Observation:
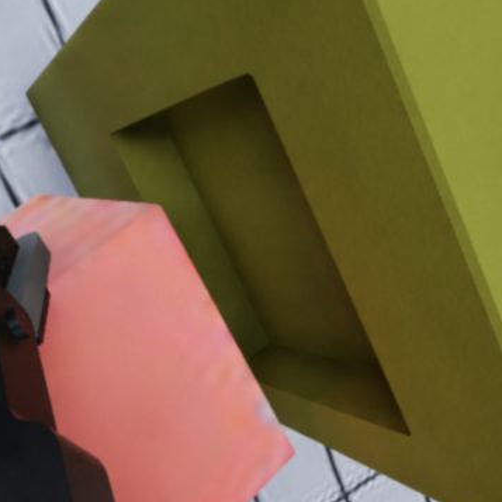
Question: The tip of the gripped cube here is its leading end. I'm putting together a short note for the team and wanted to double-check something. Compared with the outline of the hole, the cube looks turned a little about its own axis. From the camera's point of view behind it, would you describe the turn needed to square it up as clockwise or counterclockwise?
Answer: Counterclockwise
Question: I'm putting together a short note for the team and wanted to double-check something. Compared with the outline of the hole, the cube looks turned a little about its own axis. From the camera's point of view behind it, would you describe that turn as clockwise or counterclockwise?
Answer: Clockwise
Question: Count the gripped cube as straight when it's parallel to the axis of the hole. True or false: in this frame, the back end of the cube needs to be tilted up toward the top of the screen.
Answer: True
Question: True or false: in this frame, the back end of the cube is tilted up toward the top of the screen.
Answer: False
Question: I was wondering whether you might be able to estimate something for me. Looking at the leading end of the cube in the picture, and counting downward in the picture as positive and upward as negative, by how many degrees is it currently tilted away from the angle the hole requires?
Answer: -7°
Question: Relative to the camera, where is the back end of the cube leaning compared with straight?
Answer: Toward the camera
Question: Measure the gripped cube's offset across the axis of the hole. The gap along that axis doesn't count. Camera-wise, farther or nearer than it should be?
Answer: Farther
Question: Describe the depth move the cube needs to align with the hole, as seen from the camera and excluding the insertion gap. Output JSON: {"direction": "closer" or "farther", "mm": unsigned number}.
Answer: {"direction": "closer", "mm": 29.2}
